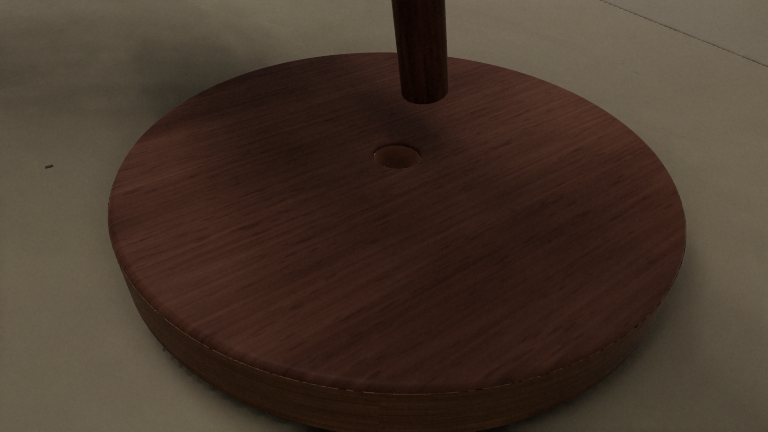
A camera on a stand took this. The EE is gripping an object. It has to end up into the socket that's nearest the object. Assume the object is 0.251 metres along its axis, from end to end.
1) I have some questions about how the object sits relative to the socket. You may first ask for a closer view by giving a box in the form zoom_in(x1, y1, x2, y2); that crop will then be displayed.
zoom_in(300, 0, 520, 220)
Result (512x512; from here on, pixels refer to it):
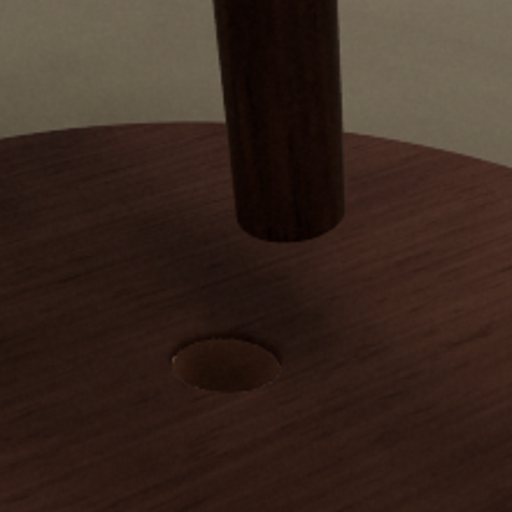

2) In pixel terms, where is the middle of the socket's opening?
x=226, y=359

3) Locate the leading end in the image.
x=291, y=216

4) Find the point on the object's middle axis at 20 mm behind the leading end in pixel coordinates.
x=277, y=36

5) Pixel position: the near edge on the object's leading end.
x=291, y=245

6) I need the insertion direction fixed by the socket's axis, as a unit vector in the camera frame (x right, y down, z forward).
[-0.02, 0.78, 0.62]

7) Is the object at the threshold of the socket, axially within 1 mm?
No

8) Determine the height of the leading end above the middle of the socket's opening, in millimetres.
17 mm

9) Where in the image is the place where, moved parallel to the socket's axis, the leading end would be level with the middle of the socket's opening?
x=281, y=351

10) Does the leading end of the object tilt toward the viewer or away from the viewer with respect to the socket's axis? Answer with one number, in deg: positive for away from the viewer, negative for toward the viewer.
4.3

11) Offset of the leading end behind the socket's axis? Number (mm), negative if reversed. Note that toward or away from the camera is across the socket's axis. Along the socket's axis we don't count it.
3

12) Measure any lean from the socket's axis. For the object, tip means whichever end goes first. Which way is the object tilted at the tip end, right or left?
Right

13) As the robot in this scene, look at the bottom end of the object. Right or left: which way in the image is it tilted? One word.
right

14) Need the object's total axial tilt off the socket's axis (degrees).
9.0 degrees
